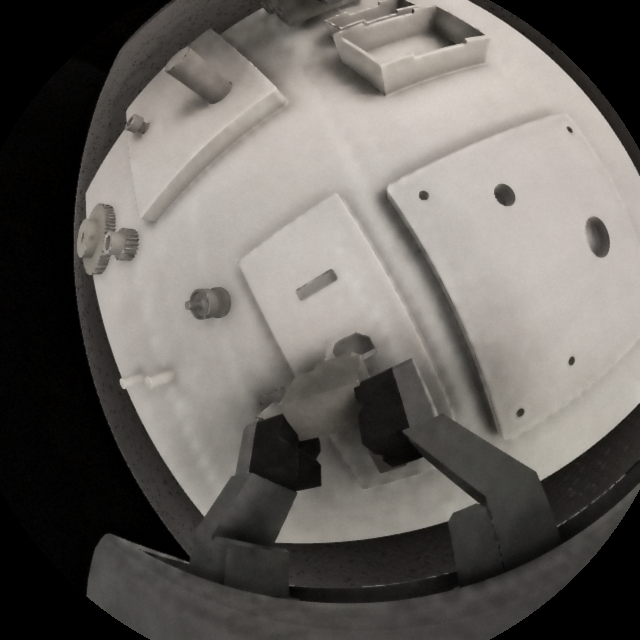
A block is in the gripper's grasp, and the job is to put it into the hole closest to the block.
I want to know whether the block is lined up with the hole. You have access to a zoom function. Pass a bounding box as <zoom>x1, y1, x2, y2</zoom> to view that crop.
<zoom>270, 310, 390, 430</zoom>
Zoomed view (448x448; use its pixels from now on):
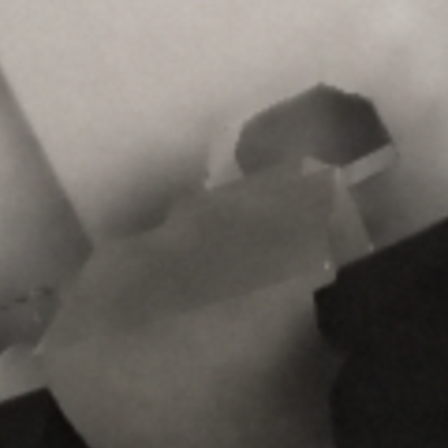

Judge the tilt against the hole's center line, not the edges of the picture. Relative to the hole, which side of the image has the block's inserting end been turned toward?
Left

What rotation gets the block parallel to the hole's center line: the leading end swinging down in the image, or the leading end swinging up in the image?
Down

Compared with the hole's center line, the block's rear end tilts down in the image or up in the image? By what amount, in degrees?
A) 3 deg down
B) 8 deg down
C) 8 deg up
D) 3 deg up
B

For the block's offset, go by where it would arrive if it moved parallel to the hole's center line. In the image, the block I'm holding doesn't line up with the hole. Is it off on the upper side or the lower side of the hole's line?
lower

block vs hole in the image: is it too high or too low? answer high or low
low
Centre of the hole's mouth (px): (292, 155)
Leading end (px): (257, 217)
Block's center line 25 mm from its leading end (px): (212, 381)
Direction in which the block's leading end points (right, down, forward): [0.18, -0.26, 0.95]
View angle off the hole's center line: 18 deg
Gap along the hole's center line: 0.0087 m
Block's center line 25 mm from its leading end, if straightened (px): (166, 330)
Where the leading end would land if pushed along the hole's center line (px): (277, 190)
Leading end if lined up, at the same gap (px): (273, 178)
